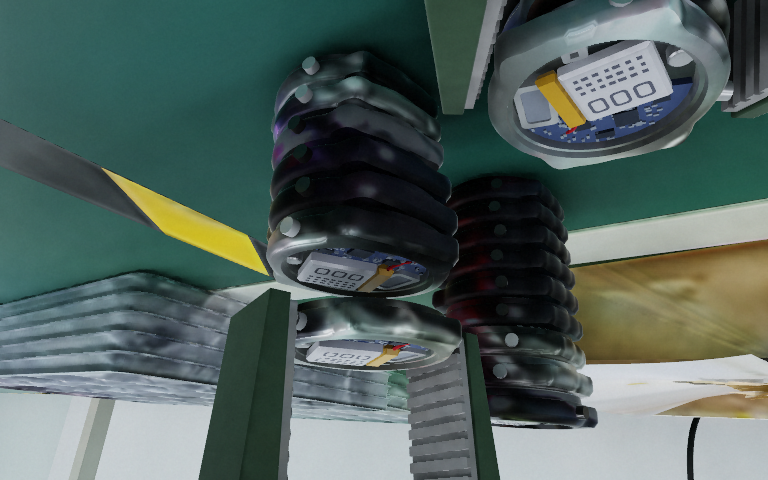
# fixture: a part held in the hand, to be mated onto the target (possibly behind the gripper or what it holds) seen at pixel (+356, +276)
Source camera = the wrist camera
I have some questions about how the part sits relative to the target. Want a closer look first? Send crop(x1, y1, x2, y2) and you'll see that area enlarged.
crop(240, 20, 610, 390)
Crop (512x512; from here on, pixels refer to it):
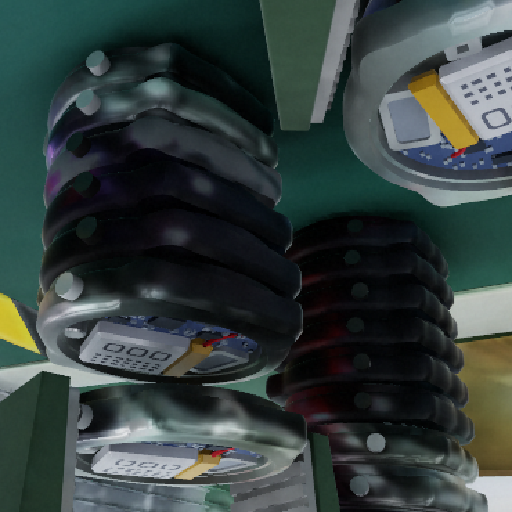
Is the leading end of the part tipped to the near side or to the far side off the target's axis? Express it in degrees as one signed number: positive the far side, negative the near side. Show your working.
Leading end at (174, 415)
10 mm back along its center line: (172, 468)
If it were straight, that would be at (170, 469)
The difference has a component of 0.4 px to the near side
At about 0.86 px/mm, that's 0.4 / 0.86 = 0.5 mm
Its back end leans asin(0.5 / 10) = 3° that way, so its leading end points to the far side
Final answer: 3
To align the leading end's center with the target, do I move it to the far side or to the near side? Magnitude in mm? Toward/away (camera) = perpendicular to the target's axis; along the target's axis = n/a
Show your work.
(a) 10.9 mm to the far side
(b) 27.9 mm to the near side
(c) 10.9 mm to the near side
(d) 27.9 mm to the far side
Leading end at (174, 415), target at (160, 354)
Gap along the axis ≈ 8.2 mm
Pushed straight on, it lands at (178, 373)
Its miss has a component of 17.3 px to the far side
Scale that way ≈ 1.59 px/mm
Offset = 17.3 / 1.59 = 10.9 mm
Final answer: c
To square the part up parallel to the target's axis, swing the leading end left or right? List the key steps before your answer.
Leading end at (174, 415)
10 mm back along its center line: (172, 468)
If it were straight, that would be at (170, 469)
The difference has a component of 2.6 px right
At about 5.45 px/mm, that's 2.6 / 5.45 = 0.5 mm
Its back end leans asin(0.5 / 10) = 3° that way, so its leading end points left
Final answer: Right
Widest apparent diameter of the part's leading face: 228 px
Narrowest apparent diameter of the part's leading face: 63 px
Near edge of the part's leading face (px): (179, 379)
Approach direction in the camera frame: [0.07, -0.92, 0.38]
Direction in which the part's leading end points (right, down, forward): [0.02, -0.91, 0.42]
